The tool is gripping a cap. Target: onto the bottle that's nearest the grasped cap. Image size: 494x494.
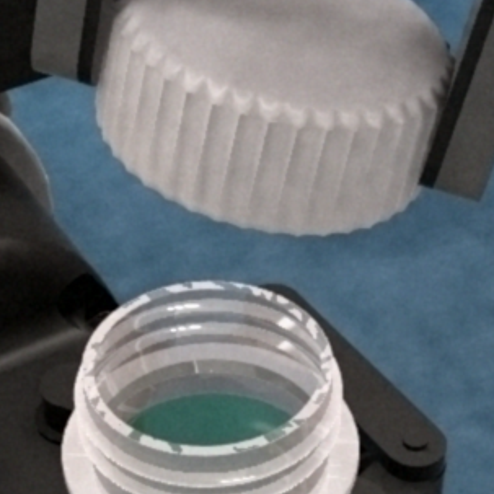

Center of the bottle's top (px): (207,363)
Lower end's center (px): (261,135)
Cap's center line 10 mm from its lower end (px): (281,54)
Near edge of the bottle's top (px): (207,456)
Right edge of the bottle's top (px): (334,361)
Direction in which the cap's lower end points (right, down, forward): [-0.18, 0.73, 0.65]
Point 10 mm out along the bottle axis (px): (205,301)
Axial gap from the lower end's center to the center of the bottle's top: 30 mm
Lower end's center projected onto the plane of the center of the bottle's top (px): (262,337)
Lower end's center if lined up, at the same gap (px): (200,161)
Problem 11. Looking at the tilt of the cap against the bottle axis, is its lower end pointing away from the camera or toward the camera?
Toward
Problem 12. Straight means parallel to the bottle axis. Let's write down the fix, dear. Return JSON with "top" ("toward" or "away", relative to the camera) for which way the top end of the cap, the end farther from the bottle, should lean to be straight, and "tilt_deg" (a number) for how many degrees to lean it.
{"top": "toward", "tilt_deg": 4}
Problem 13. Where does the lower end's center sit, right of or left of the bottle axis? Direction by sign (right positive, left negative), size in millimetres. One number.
7
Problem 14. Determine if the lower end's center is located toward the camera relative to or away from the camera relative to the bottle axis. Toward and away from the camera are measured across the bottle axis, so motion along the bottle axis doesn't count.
Away
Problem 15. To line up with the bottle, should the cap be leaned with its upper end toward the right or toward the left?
Its upper end should be leaned toward the left.
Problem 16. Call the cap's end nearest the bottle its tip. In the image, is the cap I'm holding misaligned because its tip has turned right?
No
